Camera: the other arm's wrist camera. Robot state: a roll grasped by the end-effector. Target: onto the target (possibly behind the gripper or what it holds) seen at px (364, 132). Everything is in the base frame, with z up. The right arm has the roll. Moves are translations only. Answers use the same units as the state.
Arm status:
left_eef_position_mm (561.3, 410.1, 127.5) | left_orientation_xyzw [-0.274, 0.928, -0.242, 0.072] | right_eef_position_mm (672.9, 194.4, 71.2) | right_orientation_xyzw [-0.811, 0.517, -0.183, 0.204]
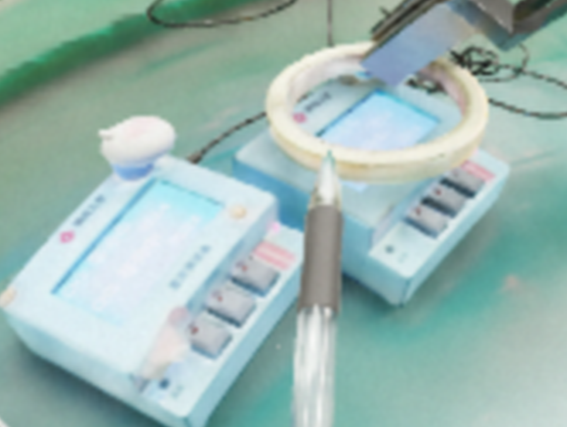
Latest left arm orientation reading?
[-0.274, 0.928, -0.242, 0.072]
